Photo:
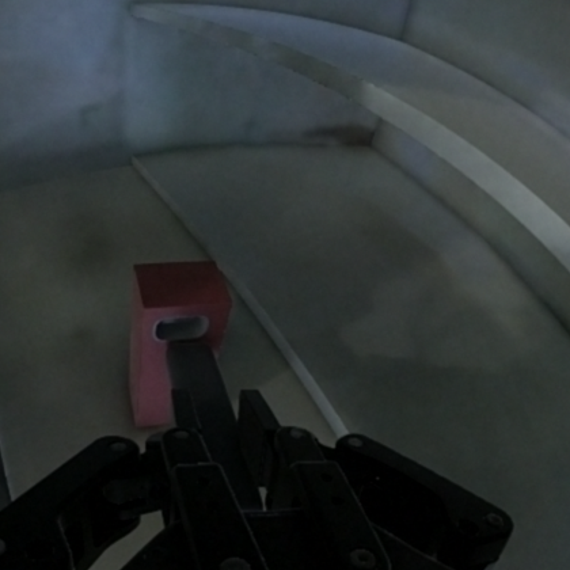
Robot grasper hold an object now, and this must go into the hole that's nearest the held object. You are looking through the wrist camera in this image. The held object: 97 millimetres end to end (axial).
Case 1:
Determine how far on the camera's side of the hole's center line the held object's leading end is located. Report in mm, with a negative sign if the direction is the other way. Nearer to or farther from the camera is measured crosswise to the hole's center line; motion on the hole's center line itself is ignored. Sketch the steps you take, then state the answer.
Leading end at (187, 350), hole at (181, 328)
Gap along the axis ≈ 2.6 mm
Pushed straight in, it lands at (186, 346)
Its miss has a component of 18.5 px further from the camera
Scale that way ≈ 1.31 px/mm
Offset = 18.5 / 1.31 = 14.1 mm
=> -14.1

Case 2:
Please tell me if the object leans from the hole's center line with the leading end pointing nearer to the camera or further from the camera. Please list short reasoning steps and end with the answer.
Leading end at (187, 350)
50 mm back along its center line: (208, 426)
If it were straight, that would be at (211, 437)
The difference has a component of 10.0 px nearer to the camera
At about 1.06 px/mm, that's 10.0 / 1.06 = 9.4 mm
Its rear end leans asin(9.4 / 50) = 11° that way, so its leading end points further from the camera
=> further
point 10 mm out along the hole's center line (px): (185, 344)
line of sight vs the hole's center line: 49°
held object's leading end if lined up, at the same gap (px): (182, 332)
